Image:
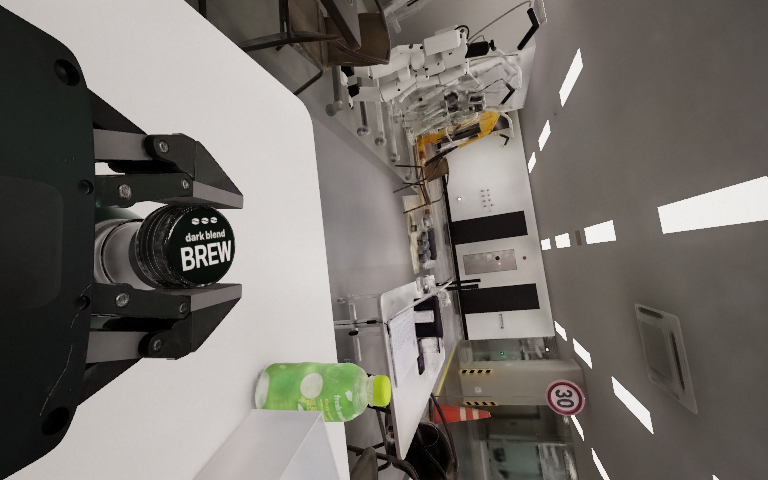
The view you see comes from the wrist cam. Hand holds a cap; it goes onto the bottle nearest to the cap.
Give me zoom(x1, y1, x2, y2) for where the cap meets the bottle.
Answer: zoom(100, 200, 240, 340)
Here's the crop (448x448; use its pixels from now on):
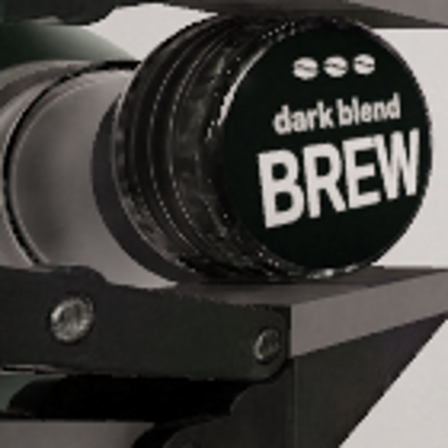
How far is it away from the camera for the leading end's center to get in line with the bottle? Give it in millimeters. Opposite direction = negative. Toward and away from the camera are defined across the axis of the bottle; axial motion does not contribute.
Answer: +1.7
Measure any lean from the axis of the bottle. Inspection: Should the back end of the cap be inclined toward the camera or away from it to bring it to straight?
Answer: The back end should be inclined 2° away from the camera.
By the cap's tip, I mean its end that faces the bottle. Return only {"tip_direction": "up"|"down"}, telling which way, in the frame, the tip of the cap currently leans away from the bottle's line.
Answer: {"tip_direction": "up"}
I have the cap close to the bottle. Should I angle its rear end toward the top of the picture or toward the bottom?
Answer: Top
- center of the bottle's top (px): [211, 174]
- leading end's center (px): [243, 147]
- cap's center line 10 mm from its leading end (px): [296, 147]
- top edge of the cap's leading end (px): [225, 15]
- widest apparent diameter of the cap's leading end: 265 px
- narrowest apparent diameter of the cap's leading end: 248 px
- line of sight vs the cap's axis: 38 deg
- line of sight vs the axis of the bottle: 39 deg
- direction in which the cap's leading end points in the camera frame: [-0.95, 0.01, 0.31]
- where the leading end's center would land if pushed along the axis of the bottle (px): [196, 155]
